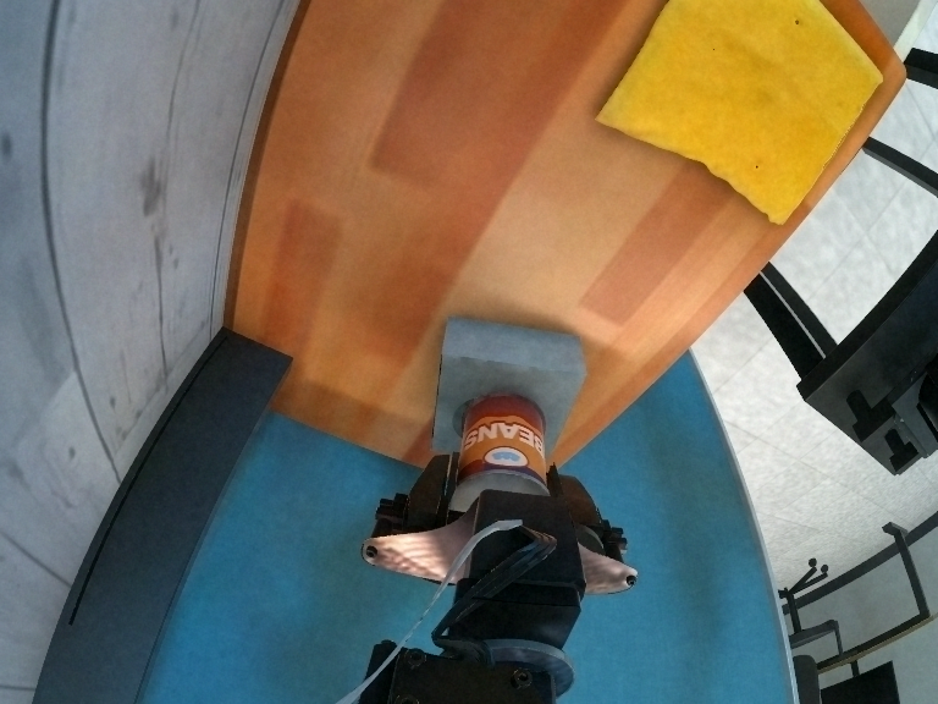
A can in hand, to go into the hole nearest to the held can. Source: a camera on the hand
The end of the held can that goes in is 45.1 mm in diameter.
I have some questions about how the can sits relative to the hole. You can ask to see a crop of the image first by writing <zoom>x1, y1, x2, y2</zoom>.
<zoom>410, 310, 620, 520</zoom>
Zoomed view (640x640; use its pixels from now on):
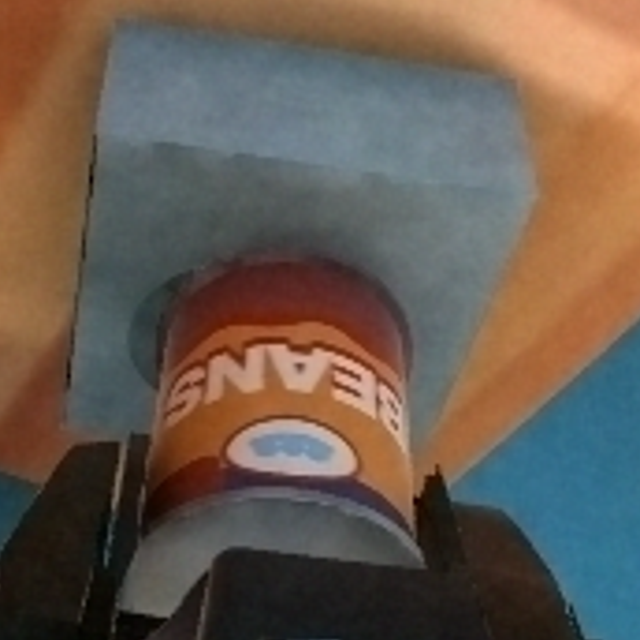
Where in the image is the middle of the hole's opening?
[253, 347]
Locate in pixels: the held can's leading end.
[284, 351]
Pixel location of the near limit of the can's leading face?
[288, 245]
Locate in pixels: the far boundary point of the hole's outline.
[251, 423]
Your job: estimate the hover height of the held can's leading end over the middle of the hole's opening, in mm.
4.9 mm
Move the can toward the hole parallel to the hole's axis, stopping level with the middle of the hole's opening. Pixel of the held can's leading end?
[284, 329]
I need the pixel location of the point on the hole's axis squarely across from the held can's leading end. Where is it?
[252, 368]
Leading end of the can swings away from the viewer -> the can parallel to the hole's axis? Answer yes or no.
No
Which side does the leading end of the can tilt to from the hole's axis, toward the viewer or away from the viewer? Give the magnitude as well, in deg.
Away, 11°
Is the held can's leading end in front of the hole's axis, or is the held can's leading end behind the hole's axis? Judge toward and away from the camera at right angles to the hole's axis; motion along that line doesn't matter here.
In front
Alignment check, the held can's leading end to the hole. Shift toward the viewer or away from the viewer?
Away
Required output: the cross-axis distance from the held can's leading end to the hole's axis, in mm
7.5 mm
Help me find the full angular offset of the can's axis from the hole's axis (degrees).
11°
